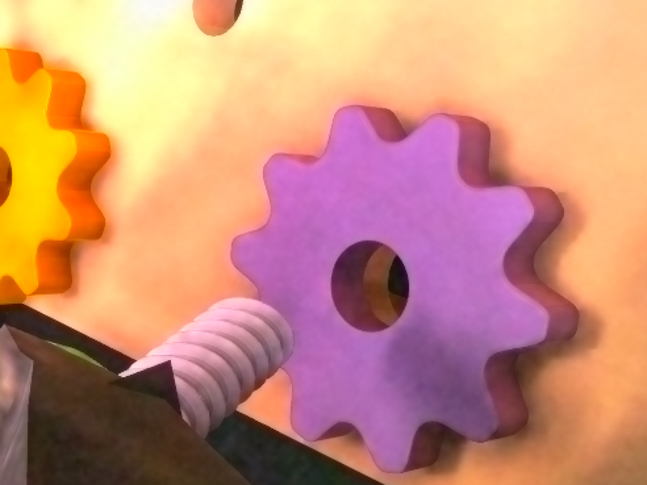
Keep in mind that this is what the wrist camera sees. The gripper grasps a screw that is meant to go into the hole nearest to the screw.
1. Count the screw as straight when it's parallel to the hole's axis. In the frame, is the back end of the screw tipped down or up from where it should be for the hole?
down

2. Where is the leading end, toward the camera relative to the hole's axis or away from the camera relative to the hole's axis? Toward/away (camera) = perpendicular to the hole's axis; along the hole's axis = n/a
Away

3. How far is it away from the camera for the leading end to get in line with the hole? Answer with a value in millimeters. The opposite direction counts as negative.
-1.2

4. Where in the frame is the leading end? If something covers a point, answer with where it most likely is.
(257, 330)

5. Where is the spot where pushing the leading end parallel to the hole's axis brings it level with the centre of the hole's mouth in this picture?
(364, 321)

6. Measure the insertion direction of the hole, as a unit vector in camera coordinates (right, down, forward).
[0.77, -0.01, 0.64]

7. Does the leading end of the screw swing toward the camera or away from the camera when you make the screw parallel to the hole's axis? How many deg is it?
Toward, 12 degrees

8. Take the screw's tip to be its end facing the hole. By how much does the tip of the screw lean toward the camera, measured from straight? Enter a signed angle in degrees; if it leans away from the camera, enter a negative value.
-12°

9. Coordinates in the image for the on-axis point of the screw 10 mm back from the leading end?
(223, 359)

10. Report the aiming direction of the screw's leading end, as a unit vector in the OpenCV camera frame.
[0.56, -0.30, 0.77]

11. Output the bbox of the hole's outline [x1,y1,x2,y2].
[330, 240, 407, 331]

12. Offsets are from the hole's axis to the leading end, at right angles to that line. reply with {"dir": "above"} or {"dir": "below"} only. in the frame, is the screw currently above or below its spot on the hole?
{"dir": "below"}

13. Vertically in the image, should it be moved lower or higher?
Higher

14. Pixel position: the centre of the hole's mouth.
(368, 286)

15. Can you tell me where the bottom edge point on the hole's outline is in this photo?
(372, 332)
